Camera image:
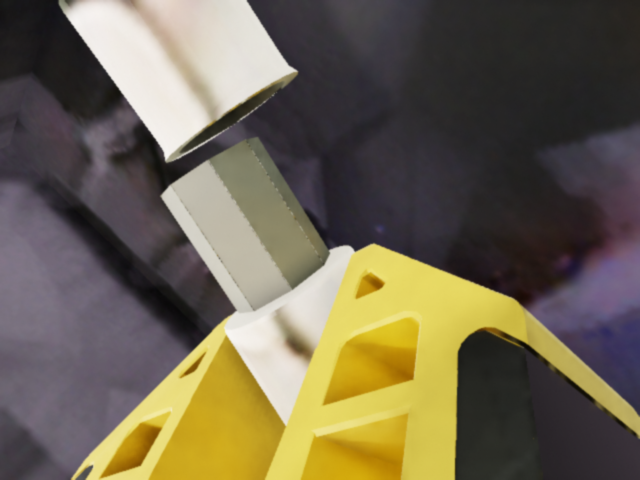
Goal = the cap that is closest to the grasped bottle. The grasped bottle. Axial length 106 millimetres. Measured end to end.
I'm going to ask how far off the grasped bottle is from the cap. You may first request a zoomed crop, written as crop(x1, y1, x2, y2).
crop(30, 100, 370, 440)
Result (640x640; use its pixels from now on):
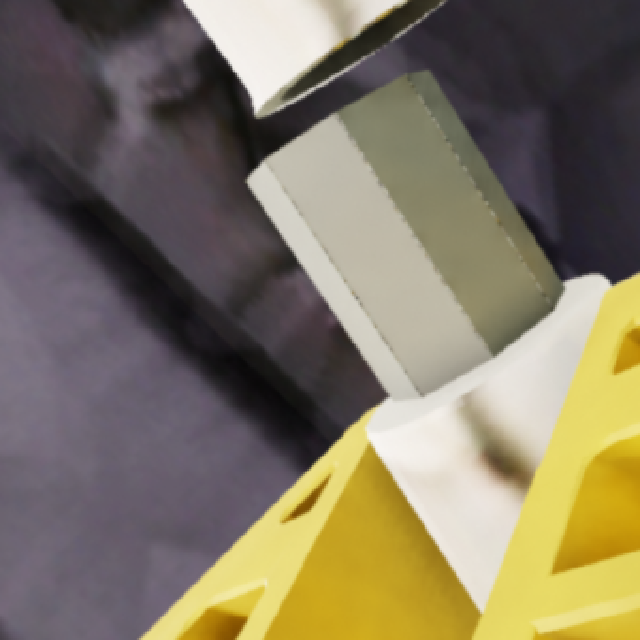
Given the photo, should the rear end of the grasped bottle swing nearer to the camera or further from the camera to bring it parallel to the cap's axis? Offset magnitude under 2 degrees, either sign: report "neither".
Further
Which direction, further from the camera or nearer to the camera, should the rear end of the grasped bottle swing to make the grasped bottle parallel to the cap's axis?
Further
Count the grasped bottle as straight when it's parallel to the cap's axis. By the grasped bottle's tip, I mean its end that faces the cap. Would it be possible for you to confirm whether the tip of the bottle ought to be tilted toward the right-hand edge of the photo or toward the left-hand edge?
It ought to be tilted toward the left-hand edge.
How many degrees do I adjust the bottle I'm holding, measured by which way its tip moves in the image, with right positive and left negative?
-2°
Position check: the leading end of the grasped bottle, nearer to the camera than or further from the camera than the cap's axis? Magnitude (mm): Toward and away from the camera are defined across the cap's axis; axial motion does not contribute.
2.6 mm further
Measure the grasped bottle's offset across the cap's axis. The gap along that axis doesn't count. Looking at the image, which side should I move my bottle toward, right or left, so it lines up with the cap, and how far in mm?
Right, 7.0 mm
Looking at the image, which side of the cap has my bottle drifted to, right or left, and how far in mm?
Left, 7.0 mm
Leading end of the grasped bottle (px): [337, 123]
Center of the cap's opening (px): [381, 33]
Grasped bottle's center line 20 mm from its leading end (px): [469, 326]
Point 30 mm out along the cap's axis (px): [588, 335]
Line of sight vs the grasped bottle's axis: 84 degrees
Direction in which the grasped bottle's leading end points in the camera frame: [-0.53, -0.84, -0.13]
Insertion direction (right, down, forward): [-0.55, -0.81, -0.21]
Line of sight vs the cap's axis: 85 degrees
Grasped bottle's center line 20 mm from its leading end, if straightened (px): [476, 317]
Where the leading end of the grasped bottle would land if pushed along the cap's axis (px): [310, 84]
